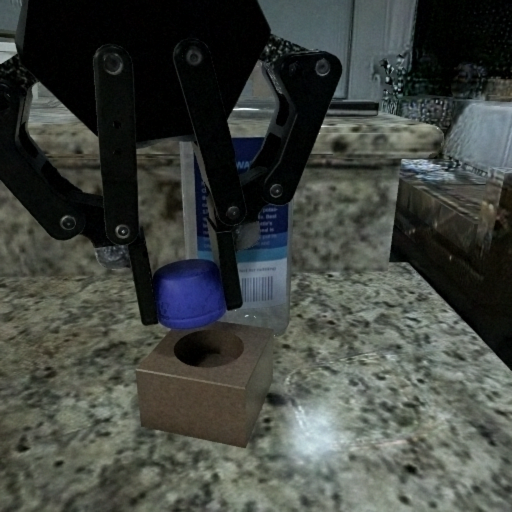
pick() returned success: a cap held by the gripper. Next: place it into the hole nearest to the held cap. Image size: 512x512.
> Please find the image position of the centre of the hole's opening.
(209, 347)

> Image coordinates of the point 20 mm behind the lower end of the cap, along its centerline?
(186, 273)

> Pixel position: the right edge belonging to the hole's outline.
(244, 345)

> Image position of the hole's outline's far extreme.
(208, 329)

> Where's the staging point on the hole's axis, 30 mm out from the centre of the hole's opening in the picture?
(207, 288)

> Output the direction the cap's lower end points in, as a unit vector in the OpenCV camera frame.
[0.10, 0.95, 0.30]

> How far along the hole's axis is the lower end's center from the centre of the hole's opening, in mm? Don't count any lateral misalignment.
18.4 mm

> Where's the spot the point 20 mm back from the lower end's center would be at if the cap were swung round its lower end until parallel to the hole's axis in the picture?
(191, 274)

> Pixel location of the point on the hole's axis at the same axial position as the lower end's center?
(208, 311)

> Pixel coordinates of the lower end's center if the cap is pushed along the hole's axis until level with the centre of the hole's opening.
(194, 352)

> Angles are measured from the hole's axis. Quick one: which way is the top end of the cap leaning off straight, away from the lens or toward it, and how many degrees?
Away from the lens, 4°

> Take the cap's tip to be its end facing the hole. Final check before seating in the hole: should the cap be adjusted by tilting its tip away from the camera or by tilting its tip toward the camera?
It should be adjusted by tilting its tip 4° away from the camera.

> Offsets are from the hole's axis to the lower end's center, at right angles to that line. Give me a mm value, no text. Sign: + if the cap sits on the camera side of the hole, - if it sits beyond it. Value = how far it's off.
3.4

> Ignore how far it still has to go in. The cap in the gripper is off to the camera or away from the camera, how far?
To the camera, 3.4 mm.
